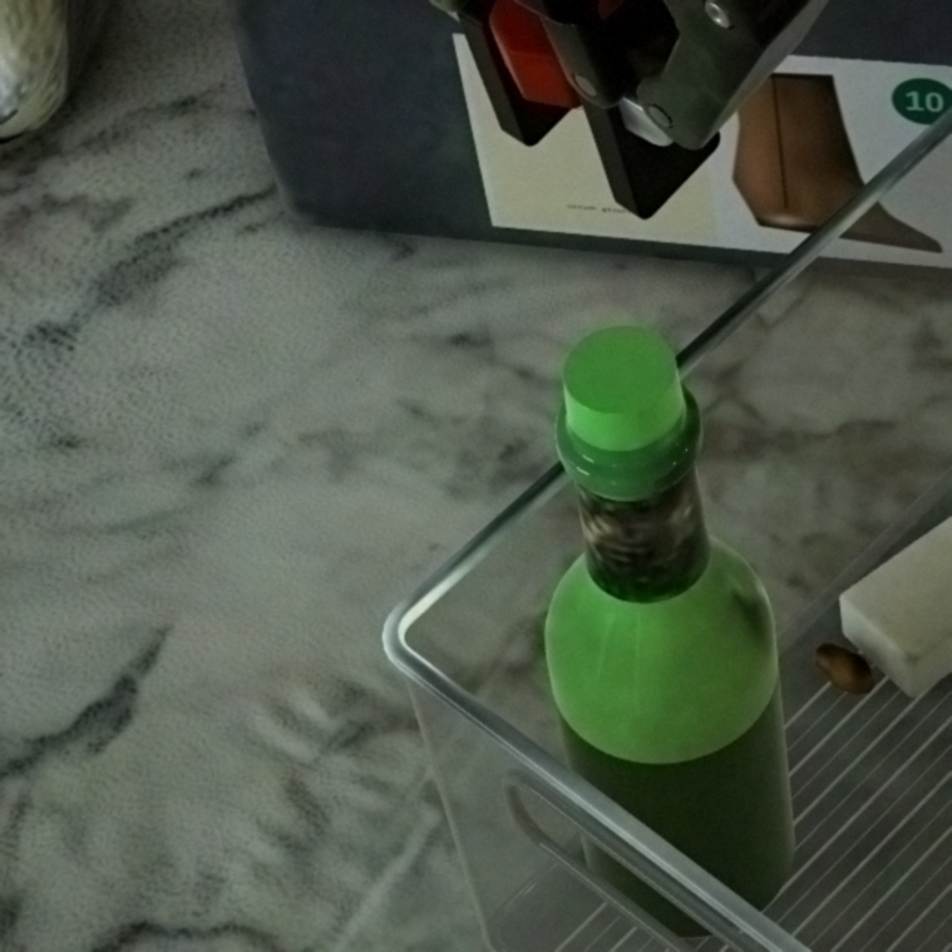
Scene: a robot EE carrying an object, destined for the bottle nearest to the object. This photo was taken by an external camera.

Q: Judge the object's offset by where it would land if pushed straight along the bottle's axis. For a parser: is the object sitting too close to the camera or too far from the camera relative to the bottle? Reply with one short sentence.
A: It is too far from the camera.

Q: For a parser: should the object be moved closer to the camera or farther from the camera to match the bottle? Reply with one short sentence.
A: It should be moved closer to the camera.

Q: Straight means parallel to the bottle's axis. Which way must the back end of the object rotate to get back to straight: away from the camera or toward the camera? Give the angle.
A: Away from the camera, 7°

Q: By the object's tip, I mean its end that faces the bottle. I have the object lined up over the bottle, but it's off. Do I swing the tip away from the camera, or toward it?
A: Toward the camera.

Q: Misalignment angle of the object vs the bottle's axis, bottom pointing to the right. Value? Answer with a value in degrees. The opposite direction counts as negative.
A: 8

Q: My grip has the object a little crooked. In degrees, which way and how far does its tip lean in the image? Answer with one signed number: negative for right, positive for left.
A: -8°

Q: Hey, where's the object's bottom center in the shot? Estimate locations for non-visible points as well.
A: (573, 50)

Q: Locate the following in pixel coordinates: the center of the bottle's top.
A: (619, 369)

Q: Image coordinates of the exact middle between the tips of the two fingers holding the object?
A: (612, 136)

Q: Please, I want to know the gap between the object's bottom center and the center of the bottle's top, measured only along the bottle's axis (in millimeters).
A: 78.4

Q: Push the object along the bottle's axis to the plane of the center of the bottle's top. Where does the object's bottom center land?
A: (617, 339)

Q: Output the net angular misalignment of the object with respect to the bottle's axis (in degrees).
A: 11
